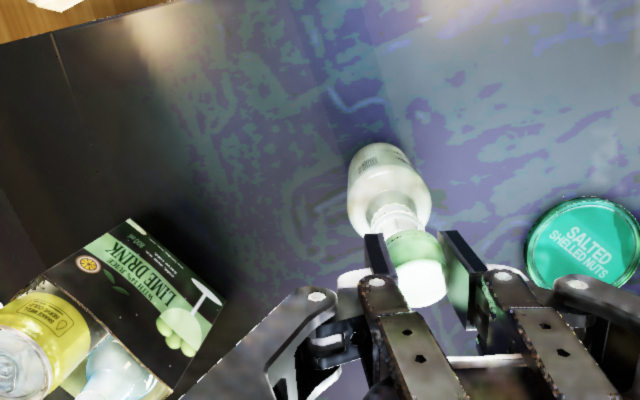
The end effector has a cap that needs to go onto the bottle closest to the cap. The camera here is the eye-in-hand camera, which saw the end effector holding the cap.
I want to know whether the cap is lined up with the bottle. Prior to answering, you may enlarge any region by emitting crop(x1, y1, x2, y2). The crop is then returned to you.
crop(360, 210, 470, 320)
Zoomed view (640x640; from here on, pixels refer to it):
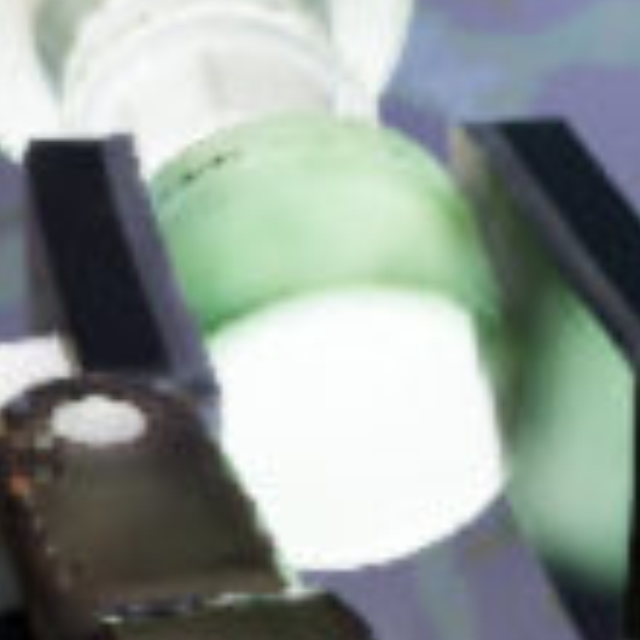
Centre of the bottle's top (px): (242, 243)
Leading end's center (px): (288, 256)
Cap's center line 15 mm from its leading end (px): (330, 396)
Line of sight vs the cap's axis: 39°
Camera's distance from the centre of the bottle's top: 18.1 cm
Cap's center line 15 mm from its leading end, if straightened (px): (317, 348)
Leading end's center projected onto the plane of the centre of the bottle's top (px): (281, 234)
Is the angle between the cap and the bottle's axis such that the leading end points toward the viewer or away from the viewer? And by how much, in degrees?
Toward, 15°
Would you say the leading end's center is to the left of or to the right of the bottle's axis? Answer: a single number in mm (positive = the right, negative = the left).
2.8
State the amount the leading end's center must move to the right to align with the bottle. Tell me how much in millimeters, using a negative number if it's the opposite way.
-2.8
